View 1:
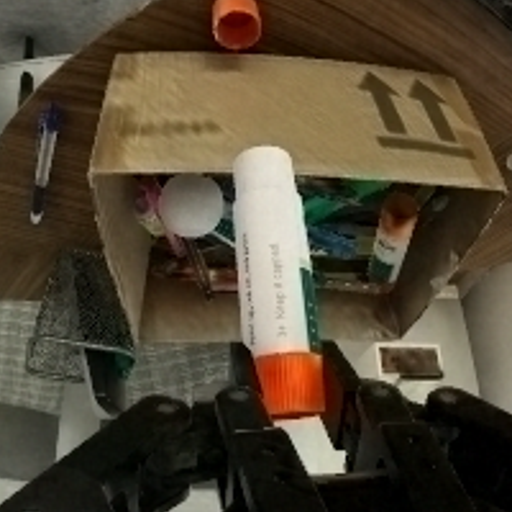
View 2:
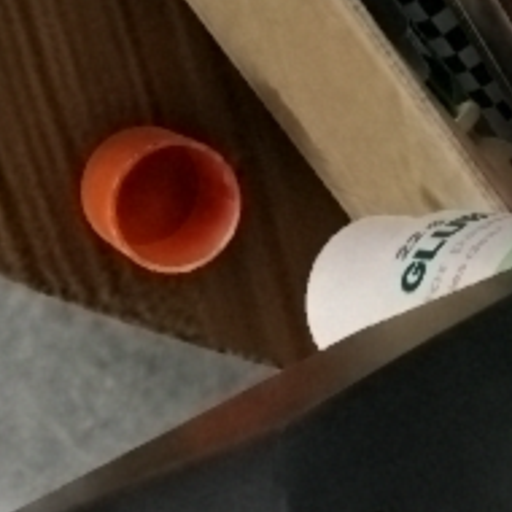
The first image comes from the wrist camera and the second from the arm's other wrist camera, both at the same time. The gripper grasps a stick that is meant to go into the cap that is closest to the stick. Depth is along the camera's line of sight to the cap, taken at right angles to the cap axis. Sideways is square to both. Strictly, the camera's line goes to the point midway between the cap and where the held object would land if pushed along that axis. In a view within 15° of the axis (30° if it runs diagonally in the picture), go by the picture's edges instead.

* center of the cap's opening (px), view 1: (237, 30)
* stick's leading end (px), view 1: (262, 163)
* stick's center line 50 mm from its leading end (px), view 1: (275, 279)
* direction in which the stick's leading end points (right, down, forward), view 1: [-0.04, -0.92, 0.38]
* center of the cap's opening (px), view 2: (176, 206)
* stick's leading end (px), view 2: (381, 298)
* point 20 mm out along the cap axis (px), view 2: (208, 223)
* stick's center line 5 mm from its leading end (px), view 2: (398, 301)
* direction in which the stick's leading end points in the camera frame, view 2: [-0.51, 0.00, 0.86]
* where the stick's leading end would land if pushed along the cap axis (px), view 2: (168, 187)
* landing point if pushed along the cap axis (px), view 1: (244, 32)
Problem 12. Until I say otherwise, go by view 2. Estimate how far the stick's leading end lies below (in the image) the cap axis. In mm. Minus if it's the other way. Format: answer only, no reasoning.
-3
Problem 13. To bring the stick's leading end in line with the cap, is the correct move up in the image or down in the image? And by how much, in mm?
down, 3 mm
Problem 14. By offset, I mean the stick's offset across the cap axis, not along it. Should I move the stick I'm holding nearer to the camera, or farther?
I should move it farther.
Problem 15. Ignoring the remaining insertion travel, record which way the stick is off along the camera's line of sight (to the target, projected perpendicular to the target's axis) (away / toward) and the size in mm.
Toward, 3 mm
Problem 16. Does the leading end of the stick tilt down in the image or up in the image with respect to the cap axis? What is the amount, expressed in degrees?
down, 8.5°
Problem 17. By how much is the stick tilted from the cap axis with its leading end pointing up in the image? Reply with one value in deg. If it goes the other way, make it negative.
-8.5
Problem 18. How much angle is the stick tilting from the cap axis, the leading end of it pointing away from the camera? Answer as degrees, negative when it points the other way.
-1.3
